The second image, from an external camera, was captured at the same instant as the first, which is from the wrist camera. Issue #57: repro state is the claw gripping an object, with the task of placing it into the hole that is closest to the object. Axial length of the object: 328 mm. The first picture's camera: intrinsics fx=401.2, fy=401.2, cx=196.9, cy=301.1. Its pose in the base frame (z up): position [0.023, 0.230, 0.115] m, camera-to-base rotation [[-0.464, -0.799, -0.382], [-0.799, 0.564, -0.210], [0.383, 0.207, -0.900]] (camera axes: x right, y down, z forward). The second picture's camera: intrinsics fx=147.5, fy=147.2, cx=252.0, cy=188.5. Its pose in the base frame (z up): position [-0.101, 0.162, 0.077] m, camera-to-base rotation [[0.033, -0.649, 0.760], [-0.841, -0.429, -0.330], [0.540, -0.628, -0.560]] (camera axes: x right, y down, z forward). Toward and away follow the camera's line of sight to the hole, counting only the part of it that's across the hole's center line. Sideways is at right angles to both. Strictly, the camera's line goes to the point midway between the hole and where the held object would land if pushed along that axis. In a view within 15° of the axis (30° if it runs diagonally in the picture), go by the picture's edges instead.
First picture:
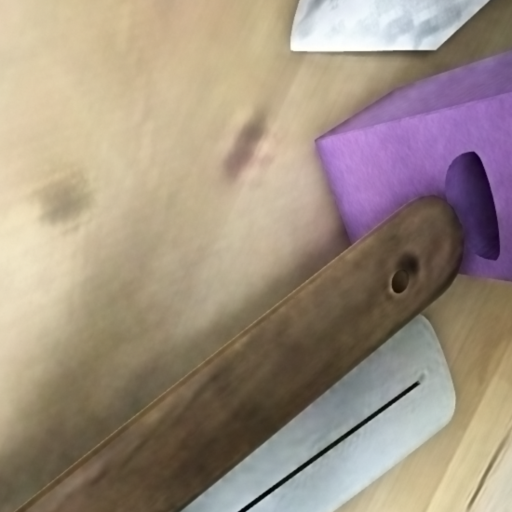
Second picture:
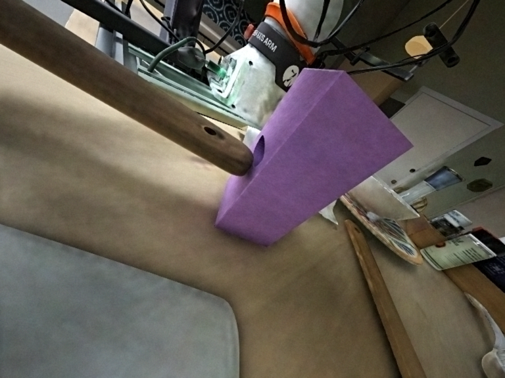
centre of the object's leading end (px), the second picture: (248, 165)
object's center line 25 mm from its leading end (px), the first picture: (381, 279)
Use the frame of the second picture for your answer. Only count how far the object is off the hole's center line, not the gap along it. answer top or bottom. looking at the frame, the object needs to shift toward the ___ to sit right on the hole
top
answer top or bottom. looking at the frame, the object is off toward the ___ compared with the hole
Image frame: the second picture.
bottom
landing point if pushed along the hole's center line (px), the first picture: (447, 227)
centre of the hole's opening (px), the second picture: (258, 151)
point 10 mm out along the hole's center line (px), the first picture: (443, 229)
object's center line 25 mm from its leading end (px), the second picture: (204, 139)
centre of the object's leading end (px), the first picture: (444, 229)
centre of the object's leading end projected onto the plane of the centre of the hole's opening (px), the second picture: (250, 166)
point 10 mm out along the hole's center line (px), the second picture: (241, 141)
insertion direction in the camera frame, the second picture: [0.84, 0.44, 0.32]
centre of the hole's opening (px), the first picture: (470, 209)
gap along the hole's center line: 0.9 mm
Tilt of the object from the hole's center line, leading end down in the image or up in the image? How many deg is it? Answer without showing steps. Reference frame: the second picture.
1 degree down
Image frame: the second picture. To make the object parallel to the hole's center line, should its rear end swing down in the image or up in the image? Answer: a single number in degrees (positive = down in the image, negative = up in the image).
1
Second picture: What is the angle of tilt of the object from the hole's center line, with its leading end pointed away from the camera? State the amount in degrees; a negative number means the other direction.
1
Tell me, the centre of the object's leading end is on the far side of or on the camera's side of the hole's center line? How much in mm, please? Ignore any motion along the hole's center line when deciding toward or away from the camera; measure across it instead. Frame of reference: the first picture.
9.3 mm to the far side
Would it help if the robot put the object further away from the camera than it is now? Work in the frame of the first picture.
No
